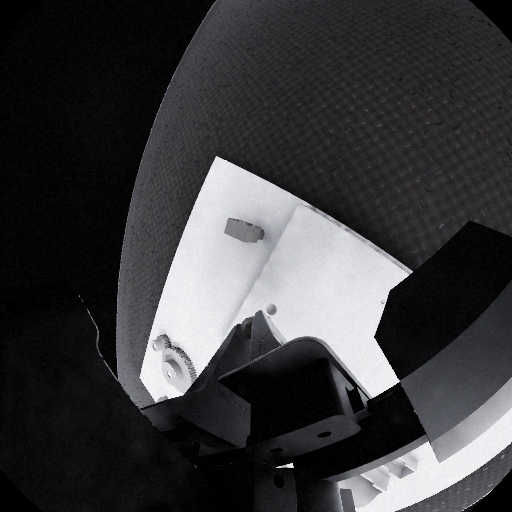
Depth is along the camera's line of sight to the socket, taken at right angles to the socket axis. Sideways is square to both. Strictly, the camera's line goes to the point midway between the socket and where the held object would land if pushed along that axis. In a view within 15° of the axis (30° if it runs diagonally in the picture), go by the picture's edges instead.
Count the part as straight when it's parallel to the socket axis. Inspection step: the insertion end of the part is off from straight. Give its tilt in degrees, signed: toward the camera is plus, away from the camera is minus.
-16°

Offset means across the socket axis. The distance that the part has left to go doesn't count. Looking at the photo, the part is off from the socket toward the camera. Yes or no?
Yes

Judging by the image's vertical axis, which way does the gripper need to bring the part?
Up

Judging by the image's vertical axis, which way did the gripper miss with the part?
Down

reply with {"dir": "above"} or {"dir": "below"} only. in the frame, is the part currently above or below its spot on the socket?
{"dir": "below"}
